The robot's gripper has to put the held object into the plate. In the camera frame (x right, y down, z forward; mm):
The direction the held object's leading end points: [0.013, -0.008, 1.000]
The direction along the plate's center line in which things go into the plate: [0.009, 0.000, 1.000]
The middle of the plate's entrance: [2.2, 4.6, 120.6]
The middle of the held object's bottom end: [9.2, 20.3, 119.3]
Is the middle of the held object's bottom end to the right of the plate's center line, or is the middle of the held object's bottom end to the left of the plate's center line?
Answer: right
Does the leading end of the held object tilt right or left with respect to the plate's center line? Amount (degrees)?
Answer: 0°
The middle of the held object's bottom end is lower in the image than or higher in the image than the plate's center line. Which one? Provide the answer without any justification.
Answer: lower
